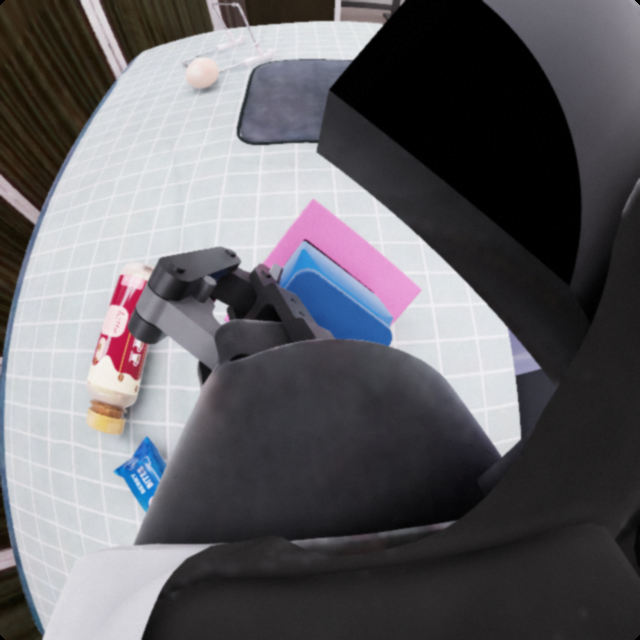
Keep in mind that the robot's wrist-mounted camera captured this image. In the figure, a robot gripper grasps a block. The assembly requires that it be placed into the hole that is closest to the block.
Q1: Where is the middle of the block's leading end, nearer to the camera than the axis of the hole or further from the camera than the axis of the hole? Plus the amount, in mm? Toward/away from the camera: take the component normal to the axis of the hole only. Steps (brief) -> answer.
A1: Leading end at (313, 306), hole at (313, 301)
Gap along the axis ≈ 23.1 mm
Pushed straight in, it lands at (311, 296)
Its miss has a component of 5.3 px nearer to the camera
Scale that way ≈ 1.32 px/mm
Offset = 5.3 / 1.32 = 4.0 mm
Answer: nearer, 4.0 mm
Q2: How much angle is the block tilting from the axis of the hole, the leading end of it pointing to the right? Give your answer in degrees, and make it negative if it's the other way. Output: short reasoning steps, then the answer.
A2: Leading end at (313, 306)
20 mm back along its center line: (314, 317)
If it were straight, that would be at (314, 317)
The difference has a component of 0.9 px to the left
At about 1.69 px/mm, that's 0.9 / 1.69 = 0.5 mm
Its rear end leans asin(0.5 / 20) = 1° that way, so its leading end points to the right
Answer: 1
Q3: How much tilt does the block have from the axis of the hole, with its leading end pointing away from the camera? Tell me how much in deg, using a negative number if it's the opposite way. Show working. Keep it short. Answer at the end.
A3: Leading end at (313, 306)
20 mm back along its center line: (314, 317)
If it were straight, that would be at (314, 317)
The difference has a component of 0.0 px nearer to the camera
At about 1.59 px/mm, that's 0.0 / 1.59 = 0.0 mm
Its rear end leans asin(0.0 / 20) = 0° that way
Answer: 0
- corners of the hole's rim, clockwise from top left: (304, 238), (375, 293), (320, 357), (250, 310)
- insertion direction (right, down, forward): [-0.07, -0.36, 0.93]
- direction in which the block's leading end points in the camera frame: [-0.04, -0.36, 0.93]
